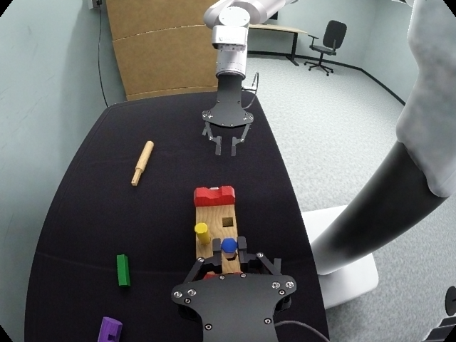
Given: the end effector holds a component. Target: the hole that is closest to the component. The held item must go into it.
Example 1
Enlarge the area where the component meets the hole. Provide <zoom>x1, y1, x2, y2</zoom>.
<zoom>180, 190, 280, 290</zoom>
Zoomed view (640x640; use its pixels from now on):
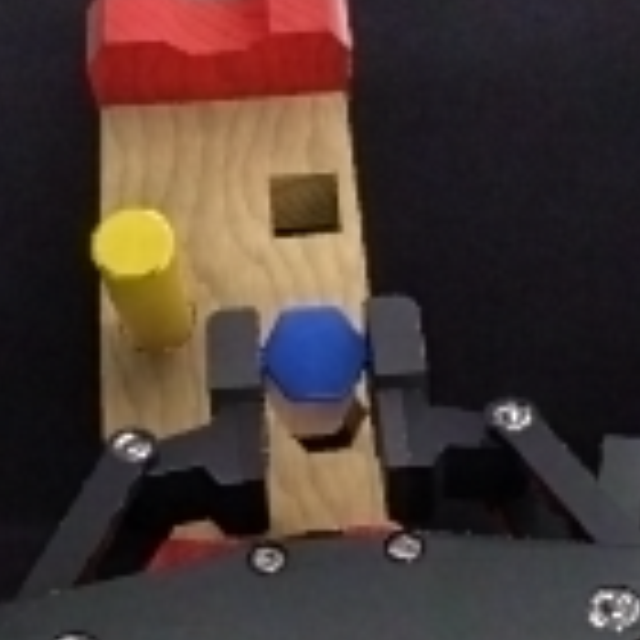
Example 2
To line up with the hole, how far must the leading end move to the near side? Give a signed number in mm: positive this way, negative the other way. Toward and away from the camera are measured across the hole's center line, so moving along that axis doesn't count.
-2.0
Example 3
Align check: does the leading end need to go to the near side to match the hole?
no
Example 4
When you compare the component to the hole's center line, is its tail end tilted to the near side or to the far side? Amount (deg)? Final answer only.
near side, 9°
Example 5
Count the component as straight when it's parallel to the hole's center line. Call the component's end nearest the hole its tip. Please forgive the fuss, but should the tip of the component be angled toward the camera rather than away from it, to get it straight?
Yes
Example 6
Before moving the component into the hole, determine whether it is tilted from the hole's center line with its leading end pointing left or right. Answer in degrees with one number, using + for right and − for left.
-1
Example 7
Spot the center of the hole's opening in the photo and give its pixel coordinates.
[325, 416]
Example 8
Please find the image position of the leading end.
[311, 398]
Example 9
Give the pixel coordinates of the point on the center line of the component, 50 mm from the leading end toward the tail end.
[313, 357]
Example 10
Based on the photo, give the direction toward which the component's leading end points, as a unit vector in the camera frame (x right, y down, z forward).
[0.00, 0.53, 0.85]
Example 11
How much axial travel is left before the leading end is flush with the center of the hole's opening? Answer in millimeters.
Unclear at this size: roughly 0 to 25 mm. A closer look would help.
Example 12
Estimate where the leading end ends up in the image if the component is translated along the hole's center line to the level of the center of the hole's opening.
[310, 425]
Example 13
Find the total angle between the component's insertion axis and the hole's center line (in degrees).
9°
